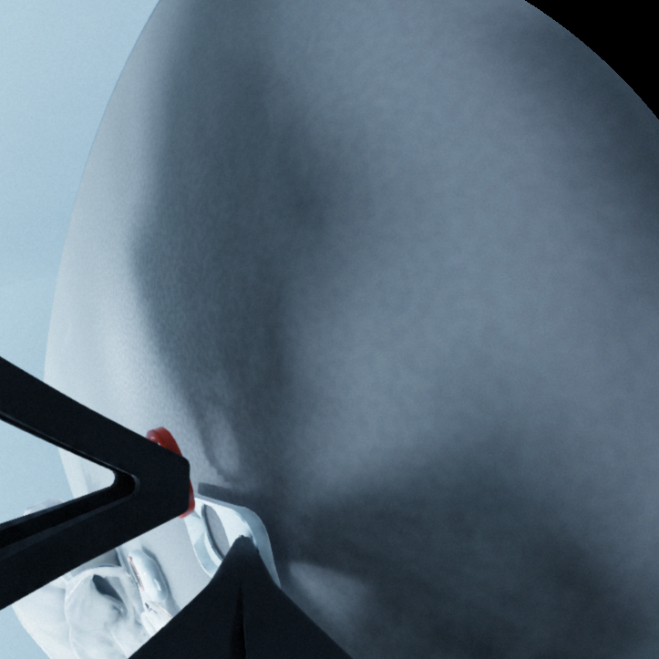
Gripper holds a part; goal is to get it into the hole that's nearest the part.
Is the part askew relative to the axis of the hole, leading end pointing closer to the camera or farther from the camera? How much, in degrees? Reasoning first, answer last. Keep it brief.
If it were straight, the part would be seen about 71° from end-on
It's seen about 71° from end-on
Its tail end leans 71 - 71 = 0°
Answer: 0 deg
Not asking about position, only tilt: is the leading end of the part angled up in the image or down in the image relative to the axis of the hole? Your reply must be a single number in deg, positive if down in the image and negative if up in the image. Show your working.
Leading end at (174, 471)
10 mm back along its center line: (145, 482)
If it were straight, that would be at (144, 481)
The difference has a component of 0.7 px down in the image
At about 3.38 px/mm, that's 0.7 / 3.38 = 0.2 mm
Its tail end leans asin(0.2 / 10) = 1° that way, so its leading end points up in the image
Answer: -1
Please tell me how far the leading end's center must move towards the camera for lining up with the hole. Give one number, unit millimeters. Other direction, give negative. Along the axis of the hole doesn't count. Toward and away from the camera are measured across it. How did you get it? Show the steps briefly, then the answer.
Leading end at (174, 471), hole at (220, 548)
Gap along the axis ≈ 8.9 mm
Pushed straight in, it lands at (200, 461)
Its miss has a component of 15.3 px closer to the camera
Scale that way ≈ 1.14 px/mm
Offset = 15.3 / 1.14 = 13.4 mm
Answer: -13.4
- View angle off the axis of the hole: 69 deg
